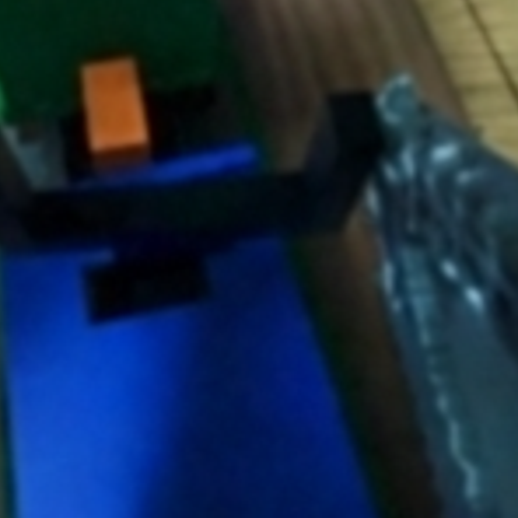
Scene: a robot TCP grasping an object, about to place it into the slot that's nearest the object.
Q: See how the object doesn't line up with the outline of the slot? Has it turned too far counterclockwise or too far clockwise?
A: clockwise

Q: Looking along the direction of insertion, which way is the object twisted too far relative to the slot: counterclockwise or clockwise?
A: clockwise

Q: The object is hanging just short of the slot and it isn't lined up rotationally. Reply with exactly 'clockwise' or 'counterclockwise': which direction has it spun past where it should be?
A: clockwise

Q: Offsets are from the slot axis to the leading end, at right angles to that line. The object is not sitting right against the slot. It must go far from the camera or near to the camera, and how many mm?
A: Far from the camera, by 1 mm.

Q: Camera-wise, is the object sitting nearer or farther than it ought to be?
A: nearer

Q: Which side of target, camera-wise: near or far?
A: Near.

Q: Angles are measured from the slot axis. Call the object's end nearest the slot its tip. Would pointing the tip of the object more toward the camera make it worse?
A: No

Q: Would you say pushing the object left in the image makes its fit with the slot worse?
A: No

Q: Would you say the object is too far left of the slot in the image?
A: No
